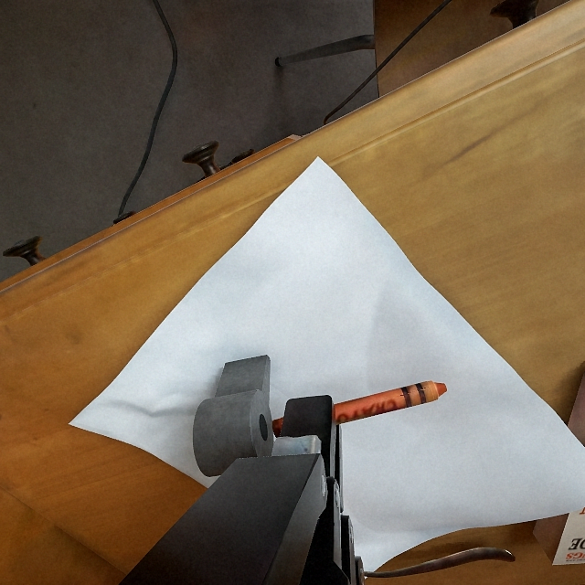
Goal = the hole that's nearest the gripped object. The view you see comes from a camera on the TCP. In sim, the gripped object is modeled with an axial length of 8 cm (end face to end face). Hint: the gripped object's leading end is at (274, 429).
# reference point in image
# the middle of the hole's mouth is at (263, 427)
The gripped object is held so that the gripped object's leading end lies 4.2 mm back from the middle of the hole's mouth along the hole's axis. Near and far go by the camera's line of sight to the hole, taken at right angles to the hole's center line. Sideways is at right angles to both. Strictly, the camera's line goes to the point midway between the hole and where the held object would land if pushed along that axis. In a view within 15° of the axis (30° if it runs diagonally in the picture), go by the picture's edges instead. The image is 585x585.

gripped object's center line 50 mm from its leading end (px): (379, 403)
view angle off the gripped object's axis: 76°
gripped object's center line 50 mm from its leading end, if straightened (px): (381, 412)
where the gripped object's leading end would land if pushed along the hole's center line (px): (266, 430)

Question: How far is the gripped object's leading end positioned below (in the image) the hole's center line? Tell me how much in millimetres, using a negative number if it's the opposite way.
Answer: 1.7

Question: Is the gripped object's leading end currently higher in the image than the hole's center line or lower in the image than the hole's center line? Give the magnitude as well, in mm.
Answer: lower, 1.7 mm

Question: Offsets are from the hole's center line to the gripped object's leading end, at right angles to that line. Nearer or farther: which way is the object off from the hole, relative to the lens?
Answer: Farther

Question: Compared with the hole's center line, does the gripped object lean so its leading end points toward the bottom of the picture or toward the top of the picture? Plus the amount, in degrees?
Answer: down, 4°

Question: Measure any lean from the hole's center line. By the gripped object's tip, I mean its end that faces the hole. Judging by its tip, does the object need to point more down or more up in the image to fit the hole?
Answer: up
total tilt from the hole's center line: 4°
